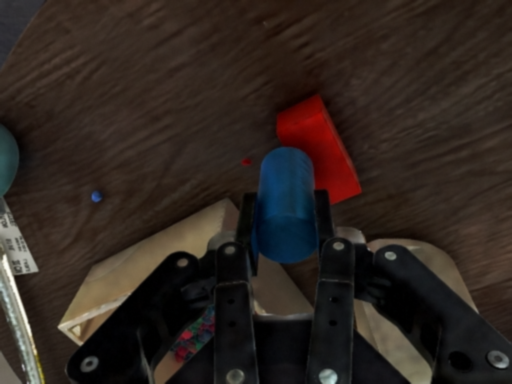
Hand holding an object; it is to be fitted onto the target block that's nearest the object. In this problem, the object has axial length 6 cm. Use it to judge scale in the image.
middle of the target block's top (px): [320, 164]
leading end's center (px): [287, 169]
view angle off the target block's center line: 29°
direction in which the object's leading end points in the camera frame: [0.07, -0.58, 0.81]
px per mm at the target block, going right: 1.8
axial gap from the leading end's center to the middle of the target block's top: 6 mm
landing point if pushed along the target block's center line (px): [287, 163]
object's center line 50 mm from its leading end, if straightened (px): [286, 221]
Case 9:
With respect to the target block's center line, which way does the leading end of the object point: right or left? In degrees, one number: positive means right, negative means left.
0
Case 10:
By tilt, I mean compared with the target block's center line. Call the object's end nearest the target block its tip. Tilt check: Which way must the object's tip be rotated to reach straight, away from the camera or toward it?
The tip must be rotated 3° away from the camera.
